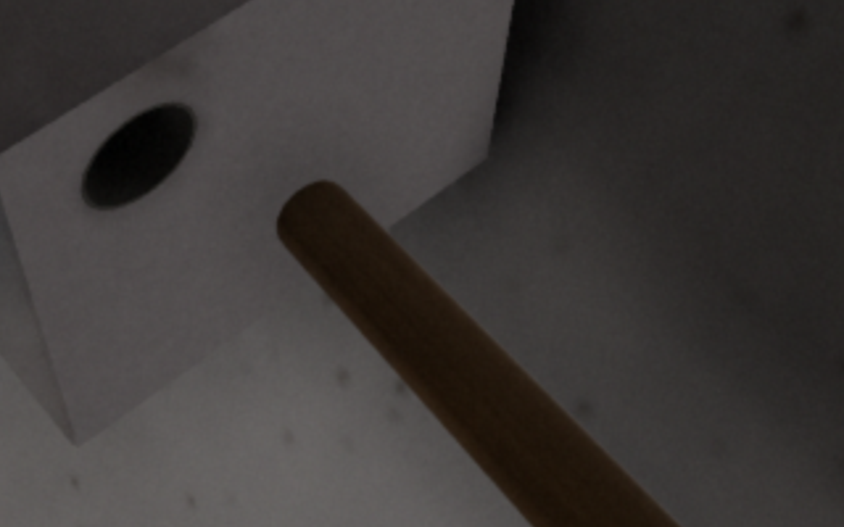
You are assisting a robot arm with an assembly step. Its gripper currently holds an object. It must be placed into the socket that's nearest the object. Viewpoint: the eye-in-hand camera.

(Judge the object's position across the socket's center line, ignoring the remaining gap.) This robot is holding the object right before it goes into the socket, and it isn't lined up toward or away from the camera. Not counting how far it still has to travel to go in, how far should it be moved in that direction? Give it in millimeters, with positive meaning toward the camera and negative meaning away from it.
+3 mm

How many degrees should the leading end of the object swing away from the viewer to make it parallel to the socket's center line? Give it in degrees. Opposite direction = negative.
+1

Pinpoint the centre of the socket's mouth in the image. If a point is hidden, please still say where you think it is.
x=140, y=157

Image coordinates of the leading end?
x=300, y=202

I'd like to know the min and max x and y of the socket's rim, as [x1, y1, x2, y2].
[85, 106, 193, 206]

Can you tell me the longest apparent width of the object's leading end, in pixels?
82 px

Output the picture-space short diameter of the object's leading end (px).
33 px

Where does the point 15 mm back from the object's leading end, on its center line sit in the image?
x=496, y=411

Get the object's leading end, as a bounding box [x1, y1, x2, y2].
[267, 171, 332, 232]

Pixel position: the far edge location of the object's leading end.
x=310, y=215

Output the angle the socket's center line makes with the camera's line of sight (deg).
60 deg

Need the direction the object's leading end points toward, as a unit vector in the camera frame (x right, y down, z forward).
[-0.64, -0.67, 0.38]

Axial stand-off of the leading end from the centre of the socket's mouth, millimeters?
6 mm

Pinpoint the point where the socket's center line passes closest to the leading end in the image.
x=216, y=240

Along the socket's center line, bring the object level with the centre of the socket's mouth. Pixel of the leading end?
x=223, y=123
